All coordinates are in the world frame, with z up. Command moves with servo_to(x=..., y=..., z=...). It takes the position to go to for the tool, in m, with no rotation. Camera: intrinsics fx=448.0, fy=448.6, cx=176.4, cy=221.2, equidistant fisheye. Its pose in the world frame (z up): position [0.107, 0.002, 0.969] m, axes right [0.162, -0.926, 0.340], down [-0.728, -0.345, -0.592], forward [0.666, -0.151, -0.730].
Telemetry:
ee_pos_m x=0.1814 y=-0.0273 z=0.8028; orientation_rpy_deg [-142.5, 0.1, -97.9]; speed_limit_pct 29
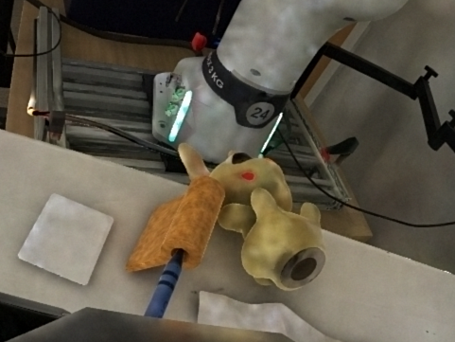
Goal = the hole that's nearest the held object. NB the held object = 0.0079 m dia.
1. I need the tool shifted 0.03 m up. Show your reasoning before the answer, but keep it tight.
Now at x=0.1814 y=-0.0273 z=0.8028
Move by x=0.0000 y=0.0000 z=0.0300
x: 0.1814 + 0.0000 = 0.1814
y: -0.0273 + 0.0000 = -0.0273
z: 0.8028 + 0.0300 = 0.8328
Final answer: servo_to(x=0.1814, y=-0.0273, z=0.8328)
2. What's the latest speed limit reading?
29%
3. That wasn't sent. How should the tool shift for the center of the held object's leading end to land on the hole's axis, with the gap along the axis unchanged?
servo_to(x=0.1812, y=-0.0285, z=0.7962)
